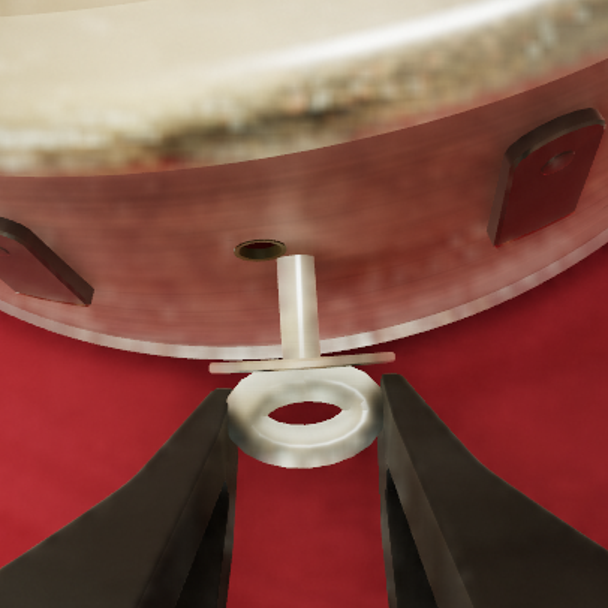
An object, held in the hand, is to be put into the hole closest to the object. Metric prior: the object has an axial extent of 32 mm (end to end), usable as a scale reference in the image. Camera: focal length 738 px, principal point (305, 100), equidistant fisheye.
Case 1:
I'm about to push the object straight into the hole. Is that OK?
No. Swing the object's back end 14° toward the camera, pivoting on its leading end. Move the object 5 mm left and 1 mm toward the camera. Then slide it straight in.
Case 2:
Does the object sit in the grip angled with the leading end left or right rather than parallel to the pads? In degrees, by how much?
Left, 4°
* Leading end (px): (295, 257)
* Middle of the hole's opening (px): (260, 251)
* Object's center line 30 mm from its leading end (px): (308, 456)
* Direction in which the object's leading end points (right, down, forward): [-0.06, -0.94, 0.34]
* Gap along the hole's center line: 1 mm
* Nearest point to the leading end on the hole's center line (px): (260, 258)
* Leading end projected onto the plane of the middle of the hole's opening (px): (294, 250)
